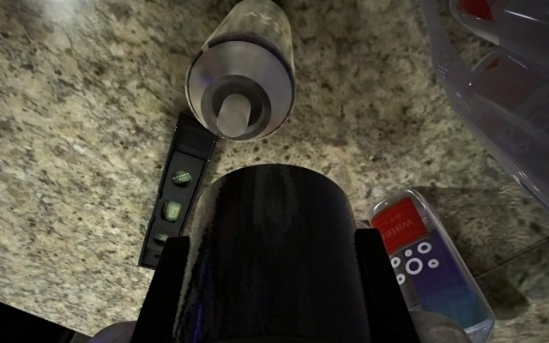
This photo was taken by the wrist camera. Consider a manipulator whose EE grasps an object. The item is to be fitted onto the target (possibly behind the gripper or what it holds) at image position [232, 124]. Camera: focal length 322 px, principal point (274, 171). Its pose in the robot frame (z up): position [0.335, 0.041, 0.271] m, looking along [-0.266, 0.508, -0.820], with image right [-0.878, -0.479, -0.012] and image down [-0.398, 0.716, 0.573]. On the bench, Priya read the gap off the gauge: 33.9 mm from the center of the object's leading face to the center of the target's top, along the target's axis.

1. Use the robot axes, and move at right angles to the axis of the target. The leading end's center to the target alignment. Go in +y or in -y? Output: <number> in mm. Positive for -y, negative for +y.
9.1
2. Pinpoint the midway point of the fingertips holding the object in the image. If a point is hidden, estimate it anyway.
(273, 245)
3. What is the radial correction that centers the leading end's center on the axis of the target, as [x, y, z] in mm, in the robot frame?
[23.9, -9.1, 0.0]
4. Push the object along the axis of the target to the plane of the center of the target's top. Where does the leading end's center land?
(275, 166)
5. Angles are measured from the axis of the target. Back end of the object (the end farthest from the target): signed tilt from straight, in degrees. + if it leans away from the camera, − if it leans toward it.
5.7°
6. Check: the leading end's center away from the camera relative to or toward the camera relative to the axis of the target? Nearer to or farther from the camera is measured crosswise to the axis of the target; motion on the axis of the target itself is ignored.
away
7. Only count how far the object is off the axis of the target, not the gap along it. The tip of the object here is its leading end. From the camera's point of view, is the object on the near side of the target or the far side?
The far side.
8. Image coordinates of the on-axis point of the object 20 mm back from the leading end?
(273, 277)
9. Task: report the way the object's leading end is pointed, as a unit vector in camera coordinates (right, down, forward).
[0.00, -0.65, 0.76]
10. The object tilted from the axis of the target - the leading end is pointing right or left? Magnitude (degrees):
1.4 degrees left
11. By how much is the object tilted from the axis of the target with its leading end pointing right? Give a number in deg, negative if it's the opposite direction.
-1.4
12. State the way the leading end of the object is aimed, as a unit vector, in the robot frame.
[0.06, -0.08, -0.99]
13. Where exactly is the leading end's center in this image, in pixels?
(274, 223)
